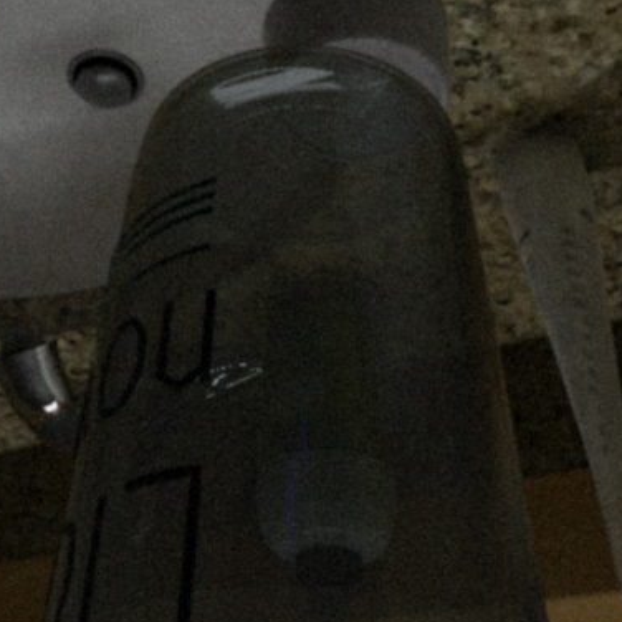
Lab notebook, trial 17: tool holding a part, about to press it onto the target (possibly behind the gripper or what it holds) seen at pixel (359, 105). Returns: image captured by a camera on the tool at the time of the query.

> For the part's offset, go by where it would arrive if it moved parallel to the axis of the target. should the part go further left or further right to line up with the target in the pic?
further right

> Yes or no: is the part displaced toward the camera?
No

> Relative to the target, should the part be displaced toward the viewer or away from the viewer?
Toward the viewer
